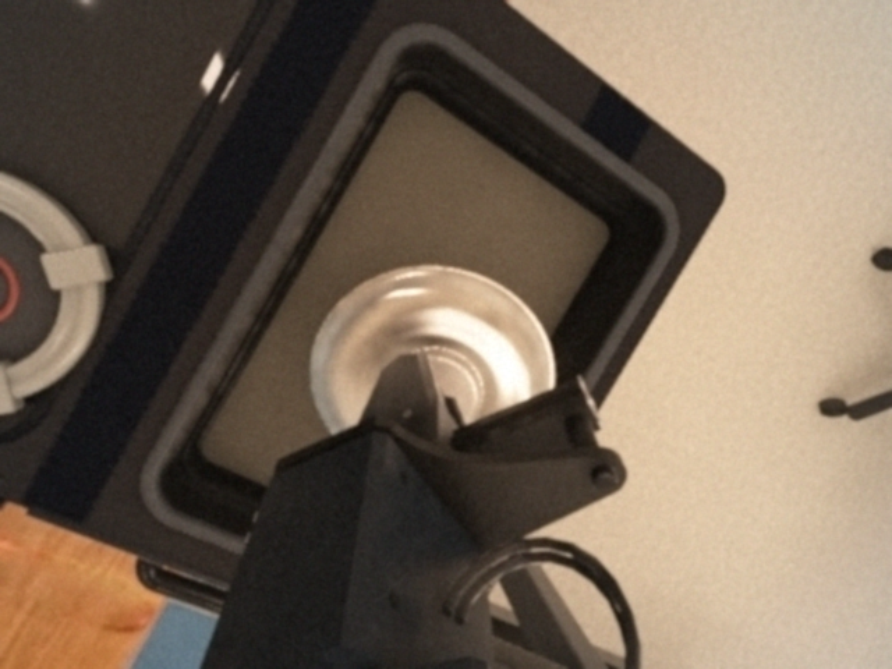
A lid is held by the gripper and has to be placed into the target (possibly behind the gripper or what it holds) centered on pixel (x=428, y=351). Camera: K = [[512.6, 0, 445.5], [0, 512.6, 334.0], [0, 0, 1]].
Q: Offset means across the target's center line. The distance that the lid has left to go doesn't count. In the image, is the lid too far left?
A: Yes
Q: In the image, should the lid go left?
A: No
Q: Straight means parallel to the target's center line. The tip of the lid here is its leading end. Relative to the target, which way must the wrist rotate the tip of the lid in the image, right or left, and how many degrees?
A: Left, 12 degrees
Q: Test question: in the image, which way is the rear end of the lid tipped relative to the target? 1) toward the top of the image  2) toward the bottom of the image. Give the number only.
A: 2
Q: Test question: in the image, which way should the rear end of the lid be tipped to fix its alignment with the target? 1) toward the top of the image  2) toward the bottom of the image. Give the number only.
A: 1
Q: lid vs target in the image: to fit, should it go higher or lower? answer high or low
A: high
